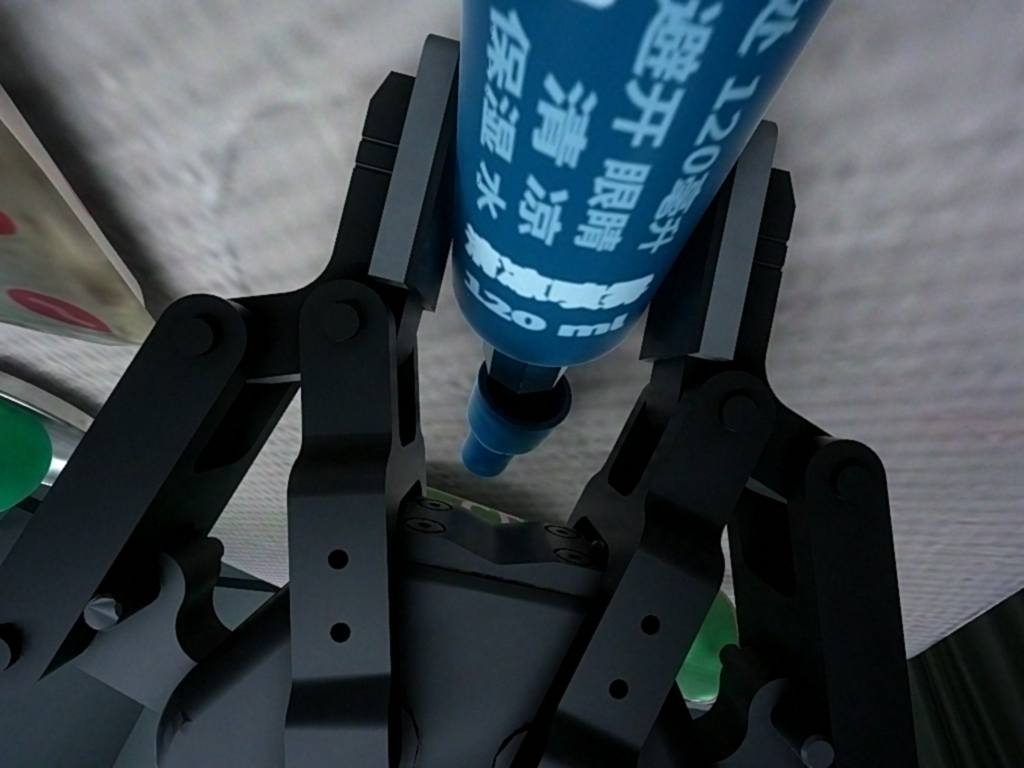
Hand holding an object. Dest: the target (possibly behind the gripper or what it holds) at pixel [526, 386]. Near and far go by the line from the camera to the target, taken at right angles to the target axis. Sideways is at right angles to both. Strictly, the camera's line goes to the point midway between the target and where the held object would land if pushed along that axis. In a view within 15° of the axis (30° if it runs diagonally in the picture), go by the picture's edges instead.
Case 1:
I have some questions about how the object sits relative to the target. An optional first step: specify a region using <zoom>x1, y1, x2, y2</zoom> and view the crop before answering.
<zoom>300, 10, 730, 440</zoom>
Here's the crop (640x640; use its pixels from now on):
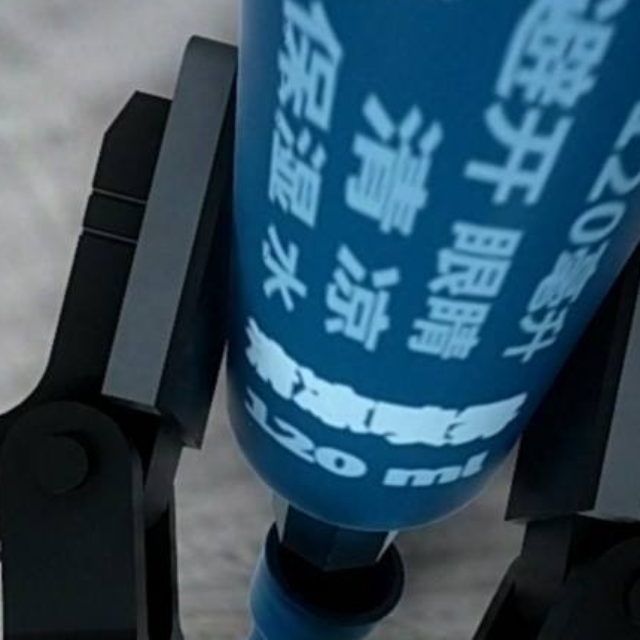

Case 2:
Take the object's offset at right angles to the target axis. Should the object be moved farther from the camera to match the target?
Yes

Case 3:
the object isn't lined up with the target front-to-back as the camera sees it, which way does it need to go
back, away from the camera

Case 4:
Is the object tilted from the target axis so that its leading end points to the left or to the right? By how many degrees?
Right, 7°

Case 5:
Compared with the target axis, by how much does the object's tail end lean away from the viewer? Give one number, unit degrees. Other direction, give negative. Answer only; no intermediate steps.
-9

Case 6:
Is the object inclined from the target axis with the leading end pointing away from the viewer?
Yes

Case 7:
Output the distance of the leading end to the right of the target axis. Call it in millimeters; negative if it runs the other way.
-4.2

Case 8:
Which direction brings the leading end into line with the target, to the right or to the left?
Right
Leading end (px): [335, 516]
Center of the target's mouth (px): [337, 559]
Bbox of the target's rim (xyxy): [277, 509, 394, 614]
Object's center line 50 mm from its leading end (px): [412, 262]
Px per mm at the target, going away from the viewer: 4.1
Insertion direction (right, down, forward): [-0.31, 0.55, 0.77]
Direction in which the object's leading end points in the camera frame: [-0.14, 0.50, 0.85]
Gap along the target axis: 12.6 mm
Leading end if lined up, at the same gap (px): [361, 519]
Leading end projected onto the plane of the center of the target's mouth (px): [312, 557]
